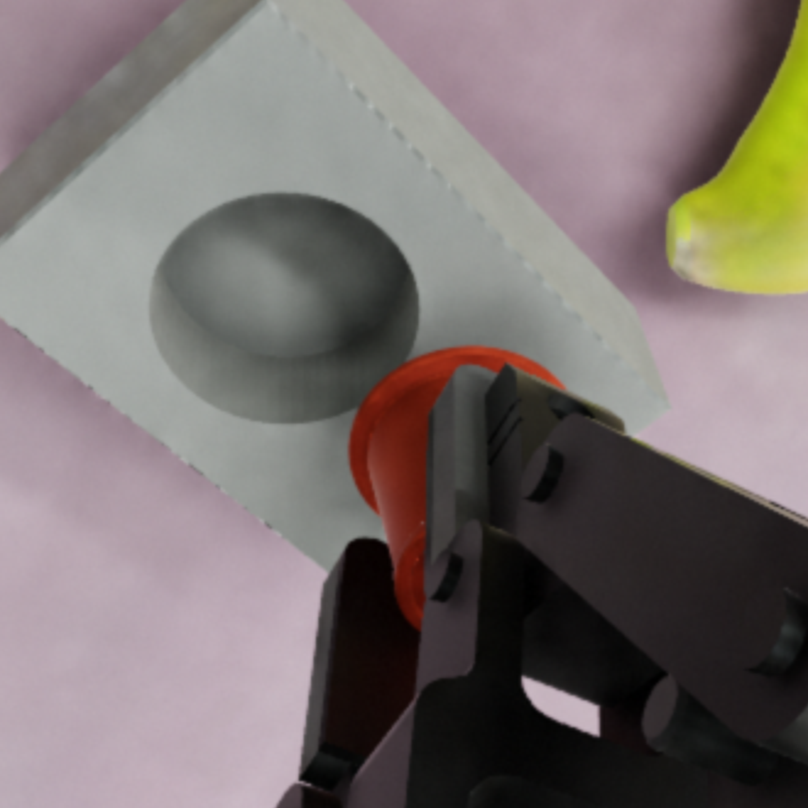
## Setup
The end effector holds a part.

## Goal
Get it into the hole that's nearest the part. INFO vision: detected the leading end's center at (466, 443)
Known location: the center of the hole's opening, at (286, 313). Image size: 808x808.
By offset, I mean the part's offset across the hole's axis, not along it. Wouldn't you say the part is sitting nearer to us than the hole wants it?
No
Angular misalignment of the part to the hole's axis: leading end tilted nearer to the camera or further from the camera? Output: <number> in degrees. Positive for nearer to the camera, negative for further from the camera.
0
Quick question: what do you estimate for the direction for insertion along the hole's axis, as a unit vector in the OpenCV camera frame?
[-0.13, -0.56, 0.82]
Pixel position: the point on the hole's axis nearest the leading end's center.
(285, 344)
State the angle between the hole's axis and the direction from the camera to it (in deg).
30 degrees
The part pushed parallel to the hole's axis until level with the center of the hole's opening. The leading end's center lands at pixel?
(461, 411)
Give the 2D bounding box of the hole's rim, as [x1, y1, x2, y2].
[149, 192, 419, 424]
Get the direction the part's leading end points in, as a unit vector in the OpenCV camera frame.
[-0.12, -0.55, 0.82]
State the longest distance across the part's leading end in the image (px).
235 px
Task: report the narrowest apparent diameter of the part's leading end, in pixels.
191 px
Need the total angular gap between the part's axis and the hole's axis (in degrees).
1 degree
